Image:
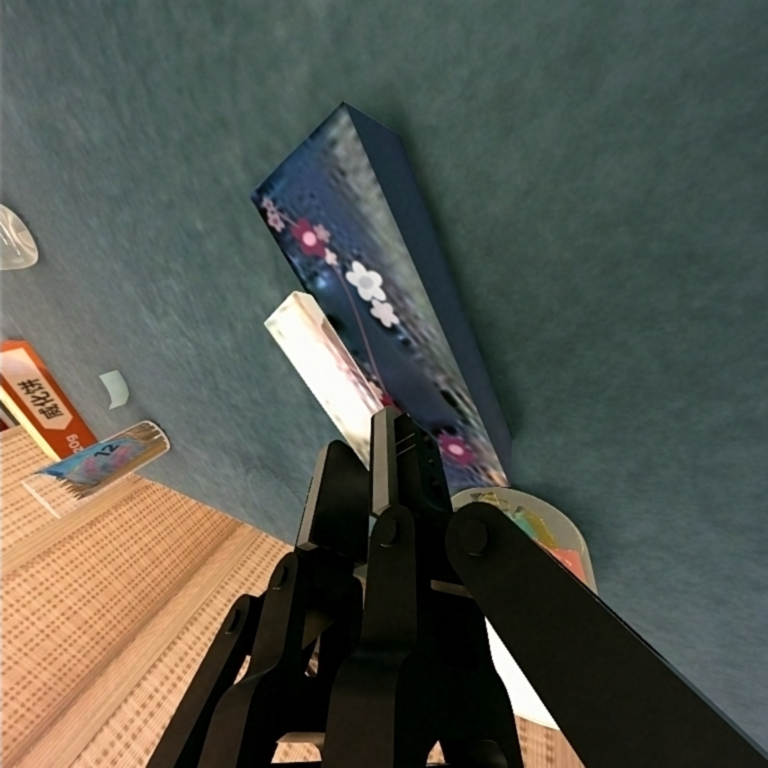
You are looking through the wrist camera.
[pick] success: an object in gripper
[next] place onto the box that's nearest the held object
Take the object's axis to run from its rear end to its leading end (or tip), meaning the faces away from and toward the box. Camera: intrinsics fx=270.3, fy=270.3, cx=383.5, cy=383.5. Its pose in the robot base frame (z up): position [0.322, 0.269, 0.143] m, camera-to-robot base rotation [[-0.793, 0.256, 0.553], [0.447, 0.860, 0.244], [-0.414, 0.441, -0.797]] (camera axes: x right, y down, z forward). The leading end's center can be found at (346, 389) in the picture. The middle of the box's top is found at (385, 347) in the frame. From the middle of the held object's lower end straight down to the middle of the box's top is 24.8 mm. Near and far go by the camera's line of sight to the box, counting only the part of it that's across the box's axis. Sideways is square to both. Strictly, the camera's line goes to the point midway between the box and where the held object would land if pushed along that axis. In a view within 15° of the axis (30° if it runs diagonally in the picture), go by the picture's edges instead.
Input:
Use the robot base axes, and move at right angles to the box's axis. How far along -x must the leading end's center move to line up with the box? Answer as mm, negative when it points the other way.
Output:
10.2
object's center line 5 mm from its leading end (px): (340, 392)
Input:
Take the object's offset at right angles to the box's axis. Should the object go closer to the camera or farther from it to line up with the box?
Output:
Closer
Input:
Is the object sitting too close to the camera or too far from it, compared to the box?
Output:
Too far
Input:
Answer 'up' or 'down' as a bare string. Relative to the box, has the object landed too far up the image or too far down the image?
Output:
down
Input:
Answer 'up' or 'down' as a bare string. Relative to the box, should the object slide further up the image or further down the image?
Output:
up
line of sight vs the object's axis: 31°
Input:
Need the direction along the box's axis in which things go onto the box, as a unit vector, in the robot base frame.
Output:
[0.00, 0.00, -1.00]
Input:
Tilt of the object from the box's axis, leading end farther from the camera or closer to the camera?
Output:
farther
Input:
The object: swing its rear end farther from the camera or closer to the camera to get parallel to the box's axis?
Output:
farther
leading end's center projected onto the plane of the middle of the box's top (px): (374, 365)
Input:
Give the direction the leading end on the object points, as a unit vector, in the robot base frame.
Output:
[0.19, 0.18, -0.96]
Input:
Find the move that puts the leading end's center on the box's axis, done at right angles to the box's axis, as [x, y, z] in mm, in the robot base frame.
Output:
[-10.2, -6.0, 0.0]
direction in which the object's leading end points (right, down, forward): [0.33, -0.22, 0.92]
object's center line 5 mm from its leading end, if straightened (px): (339, 395)
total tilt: 15°
